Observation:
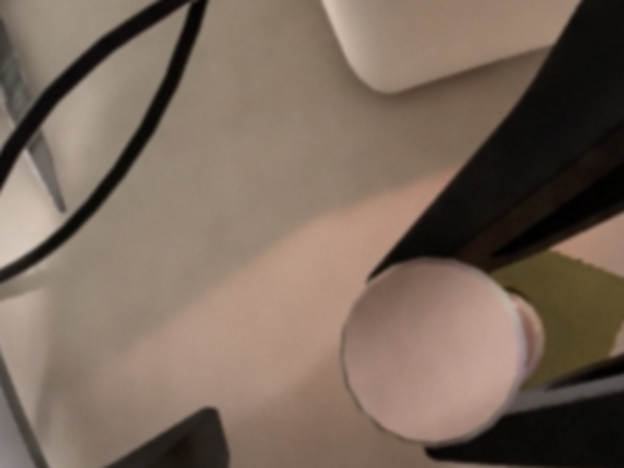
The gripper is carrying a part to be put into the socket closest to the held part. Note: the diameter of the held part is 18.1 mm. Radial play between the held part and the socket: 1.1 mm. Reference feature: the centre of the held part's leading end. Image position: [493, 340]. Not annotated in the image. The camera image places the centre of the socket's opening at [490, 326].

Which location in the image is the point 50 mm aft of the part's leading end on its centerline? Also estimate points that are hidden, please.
[434, 352]
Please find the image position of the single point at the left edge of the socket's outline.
[445, 326]
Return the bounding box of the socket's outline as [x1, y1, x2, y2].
[446, 281, 535, 371]
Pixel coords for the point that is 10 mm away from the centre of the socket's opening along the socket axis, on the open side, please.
[485, 326]
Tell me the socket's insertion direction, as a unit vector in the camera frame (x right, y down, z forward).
[0.27, 0.12, 0.96]
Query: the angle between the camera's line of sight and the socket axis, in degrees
7°
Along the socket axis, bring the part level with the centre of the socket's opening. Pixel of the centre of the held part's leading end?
[507, 336]
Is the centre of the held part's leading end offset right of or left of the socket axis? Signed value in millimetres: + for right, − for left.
3.7
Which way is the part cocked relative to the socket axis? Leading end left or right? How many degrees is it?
0°
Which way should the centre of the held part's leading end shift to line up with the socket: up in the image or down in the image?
Up
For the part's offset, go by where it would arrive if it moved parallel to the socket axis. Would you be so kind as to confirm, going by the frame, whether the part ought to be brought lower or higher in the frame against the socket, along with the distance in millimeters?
Higher, 2.3 mm
